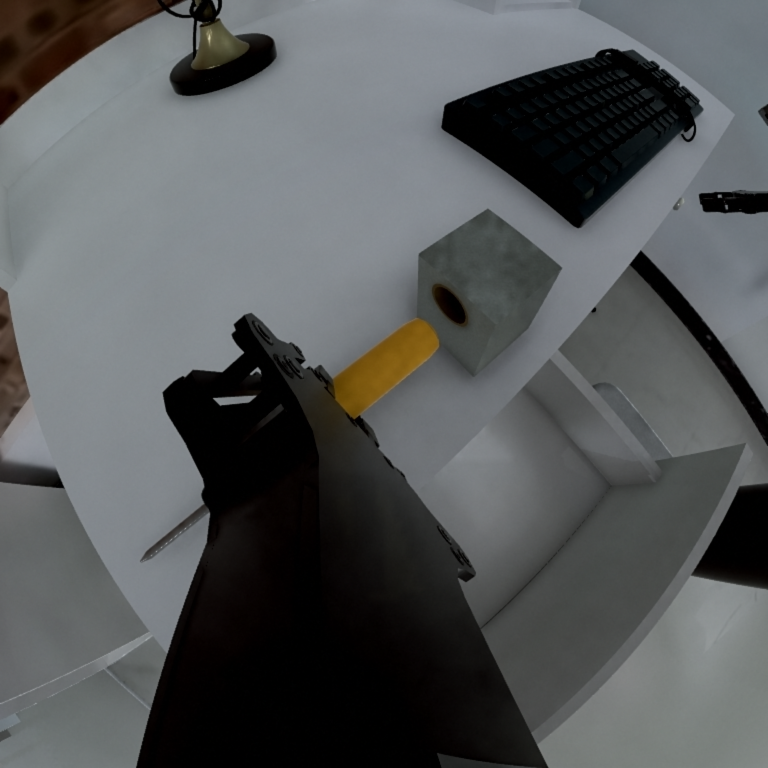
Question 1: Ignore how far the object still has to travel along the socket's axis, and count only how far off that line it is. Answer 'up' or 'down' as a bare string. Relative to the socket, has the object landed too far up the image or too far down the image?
down
